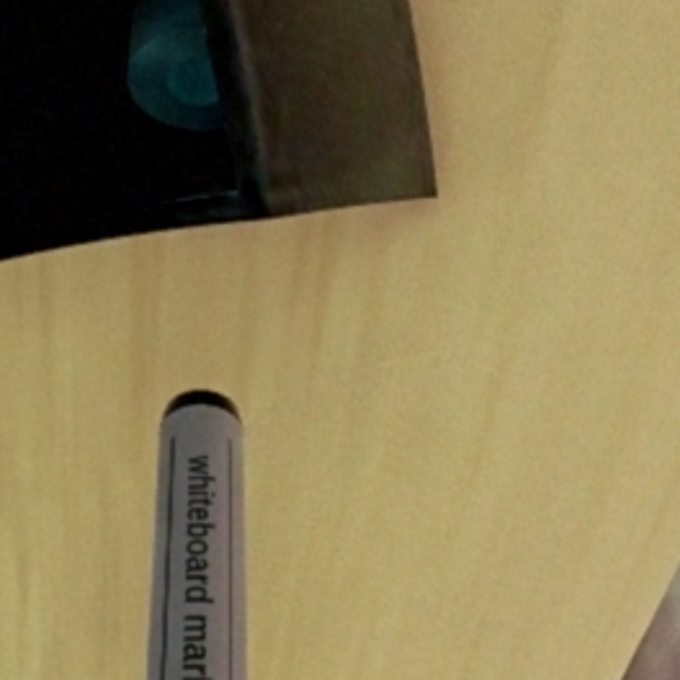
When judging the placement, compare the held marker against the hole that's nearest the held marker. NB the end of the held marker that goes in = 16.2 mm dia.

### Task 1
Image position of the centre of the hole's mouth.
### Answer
(200, 82)
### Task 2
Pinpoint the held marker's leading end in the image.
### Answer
(201, 413)
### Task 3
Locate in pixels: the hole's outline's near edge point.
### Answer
(199, 58)
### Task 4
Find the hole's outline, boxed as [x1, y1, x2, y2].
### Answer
[166, 58, 233, 105]
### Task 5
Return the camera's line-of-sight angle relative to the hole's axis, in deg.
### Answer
34
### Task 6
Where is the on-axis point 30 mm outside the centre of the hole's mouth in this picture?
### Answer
(200, 142)
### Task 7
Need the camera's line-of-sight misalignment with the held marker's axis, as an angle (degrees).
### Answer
43
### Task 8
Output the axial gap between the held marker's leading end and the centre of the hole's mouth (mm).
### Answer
122
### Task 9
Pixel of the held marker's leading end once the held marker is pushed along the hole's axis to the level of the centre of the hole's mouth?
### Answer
(199, 72)
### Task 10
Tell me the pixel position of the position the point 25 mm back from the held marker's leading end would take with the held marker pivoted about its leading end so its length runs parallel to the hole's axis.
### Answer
(200, 523)
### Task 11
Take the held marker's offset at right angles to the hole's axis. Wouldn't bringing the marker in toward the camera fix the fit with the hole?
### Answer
No
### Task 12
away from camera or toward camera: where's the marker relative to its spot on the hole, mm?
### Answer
toward camera, 4 mm
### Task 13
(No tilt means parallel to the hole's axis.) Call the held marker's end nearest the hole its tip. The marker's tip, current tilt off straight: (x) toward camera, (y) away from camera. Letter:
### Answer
y
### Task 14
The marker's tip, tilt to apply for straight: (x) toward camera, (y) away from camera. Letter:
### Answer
x
